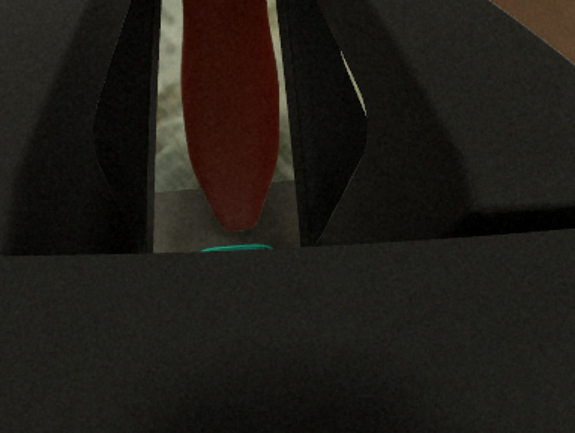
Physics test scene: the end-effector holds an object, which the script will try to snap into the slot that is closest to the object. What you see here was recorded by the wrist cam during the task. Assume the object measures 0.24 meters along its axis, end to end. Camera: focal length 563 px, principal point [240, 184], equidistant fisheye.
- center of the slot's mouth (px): [234, 262]
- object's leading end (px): [238, 227]
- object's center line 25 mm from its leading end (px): [235, 182]
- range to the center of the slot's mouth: 17.3 cm
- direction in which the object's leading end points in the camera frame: [0.03, 0.56, 0.83]
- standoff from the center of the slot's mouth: 3 mm
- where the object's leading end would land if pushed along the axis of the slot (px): [239, 233]
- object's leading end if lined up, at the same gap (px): [234, 256]
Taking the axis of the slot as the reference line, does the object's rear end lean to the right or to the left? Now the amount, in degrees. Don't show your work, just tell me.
0°
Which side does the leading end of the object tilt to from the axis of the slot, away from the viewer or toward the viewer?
away
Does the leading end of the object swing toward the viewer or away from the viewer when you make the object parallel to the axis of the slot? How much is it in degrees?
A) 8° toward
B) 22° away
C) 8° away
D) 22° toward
A
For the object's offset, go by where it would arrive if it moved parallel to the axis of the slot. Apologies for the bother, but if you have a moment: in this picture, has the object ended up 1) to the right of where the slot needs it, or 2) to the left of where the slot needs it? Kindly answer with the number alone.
1
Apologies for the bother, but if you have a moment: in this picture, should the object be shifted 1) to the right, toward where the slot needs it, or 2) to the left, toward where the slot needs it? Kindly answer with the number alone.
2
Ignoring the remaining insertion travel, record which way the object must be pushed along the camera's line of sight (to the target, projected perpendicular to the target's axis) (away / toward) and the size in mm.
Toward, 11 mm
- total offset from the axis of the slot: 11 mm
